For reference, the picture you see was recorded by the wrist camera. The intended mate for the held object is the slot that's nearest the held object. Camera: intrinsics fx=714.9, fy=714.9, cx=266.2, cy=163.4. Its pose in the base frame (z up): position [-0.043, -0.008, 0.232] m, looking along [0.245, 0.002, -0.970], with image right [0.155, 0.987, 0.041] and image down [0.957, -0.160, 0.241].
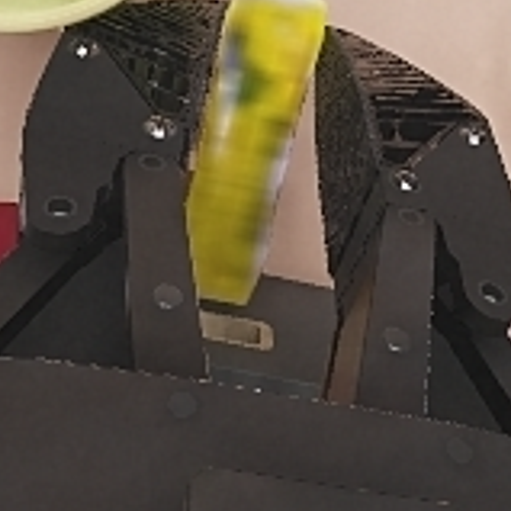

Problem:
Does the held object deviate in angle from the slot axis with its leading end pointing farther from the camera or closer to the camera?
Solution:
farther
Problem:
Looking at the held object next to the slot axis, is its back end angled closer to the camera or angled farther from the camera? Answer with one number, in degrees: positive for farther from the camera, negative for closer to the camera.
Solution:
-15
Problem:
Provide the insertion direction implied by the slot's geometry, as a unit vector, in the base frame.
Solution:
[0.93, -0.38, 0.00]
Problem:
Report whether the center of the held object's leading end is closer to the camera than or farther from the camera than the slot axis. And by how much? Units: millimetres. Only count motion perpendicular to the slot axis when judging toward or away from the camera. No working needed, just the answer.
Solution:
farther, 14.0 mm
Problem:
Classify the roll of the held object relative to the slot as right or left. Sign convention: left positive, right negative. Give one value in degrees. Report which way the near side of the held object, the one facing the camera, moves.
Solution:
-1
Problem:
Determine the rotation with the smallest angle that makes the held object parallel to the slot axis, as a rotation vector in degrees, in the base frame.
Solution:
[-6, -14, -1]
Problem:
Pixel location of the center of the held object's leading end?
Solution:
(211, 292)
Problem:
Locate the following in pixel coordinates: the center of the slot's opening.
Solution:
(209, 324)
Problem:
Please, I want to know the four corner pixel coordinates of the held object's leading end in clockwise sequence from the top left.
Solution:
(175, 276), (248, 289), (247, 308), (171, 295)
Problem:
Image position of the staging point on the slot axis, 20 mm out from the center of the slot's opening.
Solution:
(225, 258)
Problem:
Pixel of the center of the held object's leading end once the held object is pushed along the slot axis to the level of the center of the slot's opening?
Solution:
(208, 302)
